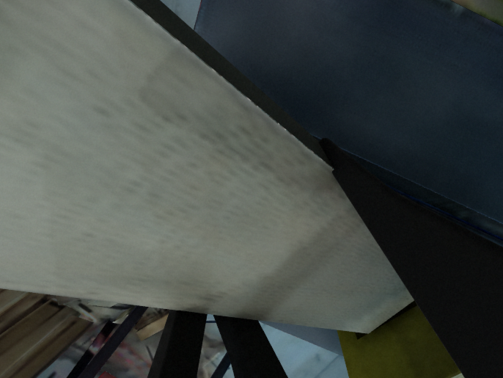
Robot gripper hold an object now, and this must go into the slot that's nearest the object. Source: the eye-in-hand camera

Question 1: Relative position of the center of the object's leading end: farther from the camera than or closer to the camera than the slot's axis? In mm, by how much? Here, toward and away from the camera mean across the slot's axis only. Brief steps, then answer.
Leading end at (402, 287), slot at (393, 297)
Gap along the axis ≈ 5.1 mm
Pushed straight in, it lands at (405, 289)
Its miss has a component of 11.2 px closer to the camera
Scale that way ≈ 1.73 px/mm
Offset = 11.2 / 1.73 = 6.5 mm
Final answer: 6.5 mm closer
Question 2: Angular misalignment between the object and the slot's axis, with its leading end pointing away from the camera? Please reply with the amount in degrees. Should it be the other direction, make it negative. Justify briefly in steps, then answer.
Leading end at (402, 287)
50 mm back along its center line: (357, 268)
If it were straight, that would be at (356, 266)
The difference has a component of 0.9 px closer to the camera
At about 1.94 px/mm, that's 0.9 / 1.94 = 0.5 mm
Its back end leans asin(0.5 / 50) = 1° that way, so its leading end points farther from the camera
Final answer: +1
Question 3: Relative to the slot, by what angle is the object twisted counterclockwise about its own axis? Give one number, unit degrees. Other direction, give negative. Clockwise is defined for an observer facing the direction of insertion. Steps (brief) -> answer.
Across its leading end, its midline runs from (362, 317) to (444, 255)
Matched to the slot, that would run from (360, 313) to (448, 259)
So it's rolled about 5° counterclockwise
Final answer: +5
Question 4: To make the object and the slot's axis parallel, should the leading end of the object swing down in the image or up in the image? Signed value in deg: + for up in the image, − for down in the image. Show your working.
Leading end at (402, 287)
50 mm back along its center line: (357, 268)
If it were straight, that would be at (356, 266)
The difference has a component of 2.0 px down in the image
At about 2.41 px/mm, that's 2.0 / 2.41 = 0.8 mm
Its back end leans asin(0.8 / 50) = 1° that way, so its leading end points up in the image
Final answer: -1
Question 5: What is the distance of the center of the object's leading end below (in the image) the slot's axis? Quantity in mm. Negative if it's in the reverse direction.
-6.6
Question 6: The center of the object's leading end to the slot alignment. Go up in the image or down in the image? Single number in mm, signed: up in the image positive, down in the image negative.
-6.6
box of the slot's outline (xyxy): [346, 255, 449, 339]
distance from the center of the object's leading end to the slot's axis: 9.2 mm
